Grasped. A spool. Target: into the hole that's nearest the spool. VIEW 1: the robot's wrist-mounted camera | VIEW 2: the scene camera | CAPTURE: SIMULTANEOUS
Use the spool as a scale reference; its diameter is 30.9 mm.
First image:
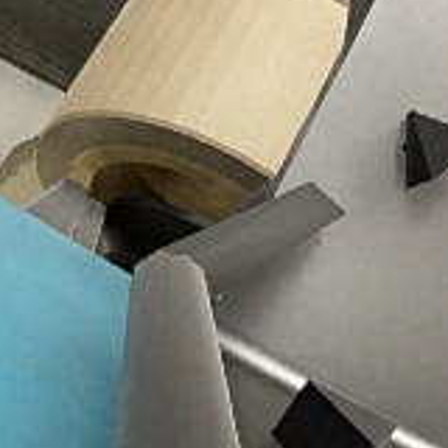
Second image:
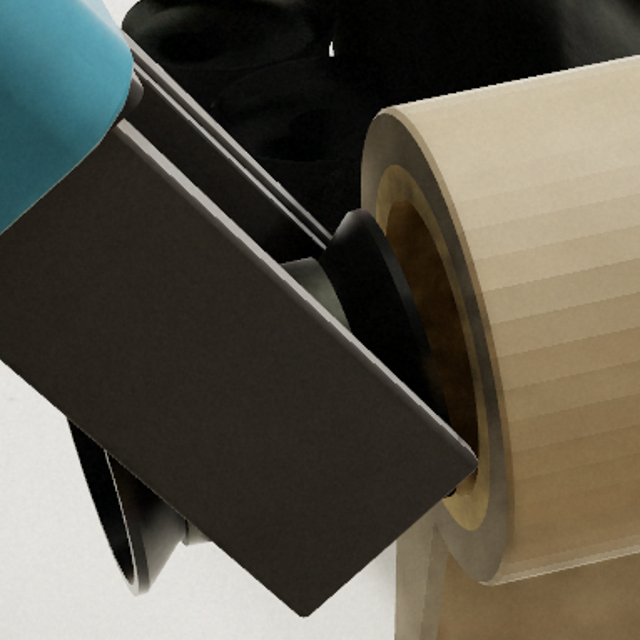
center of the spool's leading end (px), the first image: (200, 260)
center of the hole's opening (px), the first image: (188, 233)
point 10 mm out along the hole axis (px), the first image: (158, 291)
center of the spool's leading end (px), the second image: (405, 352)
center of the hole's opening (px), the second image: (431, 347)
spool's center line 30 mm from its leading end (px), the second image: (127, 439)
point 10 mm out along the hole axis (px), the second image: (338, 367)
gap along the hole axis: 3.6 mm
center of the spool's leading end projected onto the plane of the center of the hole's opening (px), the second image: (438, 344)
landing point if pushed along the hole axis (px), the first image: (211, 239)
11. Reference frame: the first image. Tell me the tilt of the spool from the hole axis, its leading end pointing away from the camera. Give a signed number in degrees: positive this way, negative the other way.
-6
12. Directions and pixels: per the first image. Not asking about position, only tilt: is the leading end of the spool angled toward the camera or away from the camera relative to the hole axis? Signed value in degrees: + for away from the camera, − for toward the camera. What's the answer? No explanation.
-6
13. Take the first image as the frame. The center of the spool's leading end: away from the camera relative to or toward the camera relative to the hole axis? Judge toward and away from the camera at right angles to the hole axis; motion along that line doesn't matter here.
toward
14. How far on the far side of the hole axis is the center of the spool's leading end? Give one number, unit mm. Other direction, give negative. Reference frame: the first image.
-1.6
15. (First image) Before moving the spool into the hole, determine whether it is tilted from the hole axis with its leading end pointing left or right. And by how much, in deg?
right, 1°
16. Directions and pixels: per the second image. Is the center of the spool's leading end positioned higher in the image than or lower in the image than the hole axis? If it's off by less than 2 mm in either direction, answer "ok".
ok
